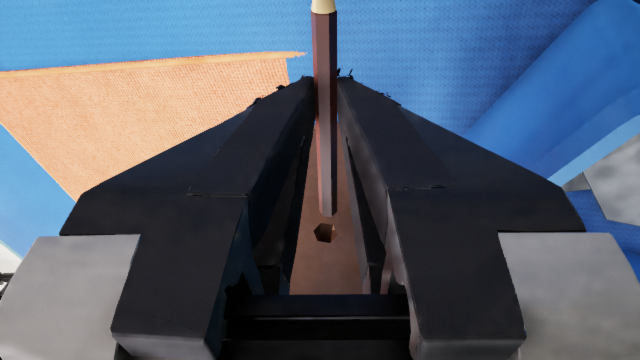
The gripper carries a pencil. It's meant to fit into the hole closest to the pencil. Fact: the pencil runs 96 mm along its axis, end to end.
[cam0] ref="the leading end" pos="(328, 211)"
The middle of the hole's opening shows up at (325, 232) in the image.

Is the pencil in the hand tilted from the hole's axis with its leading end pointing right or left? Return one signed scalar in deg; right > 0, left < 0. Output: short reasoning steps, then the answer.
Leading end at (328, 211)
50 mm back along its center line: (326, 98)
If it were straight, that would be at (340, 109)
The difference has a component of 15.6 px left
At about 3.35 px/mm, that's 15.6 / 3.35 = 4.7 mm
Its back end leans asin(4.7 / 50) = 5° that way, so its leading end points right
Answer: 5
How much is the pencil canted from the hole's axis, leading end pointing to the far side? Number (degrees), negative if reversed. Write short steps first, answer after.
If it were straight, the pencil would be seen about 37° from end-on
It's seen about 43° from end-on
Its back end leans 43 - 37 = 6° to the far side, so its leading end points to the near side
Answer: -6
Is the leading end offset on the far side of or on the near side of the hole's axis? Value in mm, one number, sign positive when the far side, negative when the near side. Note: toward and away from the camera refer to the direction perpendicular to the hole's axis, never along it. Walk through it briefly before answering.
Leading end at (328, 211), hole at (325, 232)
Gap along the axis ≈ 14.6 mm
Pushed straight in, it lands at (325, 232)
Its miss has a component of 0.4 px to the far side
Scale that way ≈ 2.01 px/mm
Offset = 0.4 / 2.01 = 0.2 mm
Answer: 0.2
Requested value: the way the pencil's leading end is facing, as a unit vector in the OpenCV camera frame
[0.02, 0.74, 0.67]
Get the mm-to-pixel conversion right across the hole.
2.4
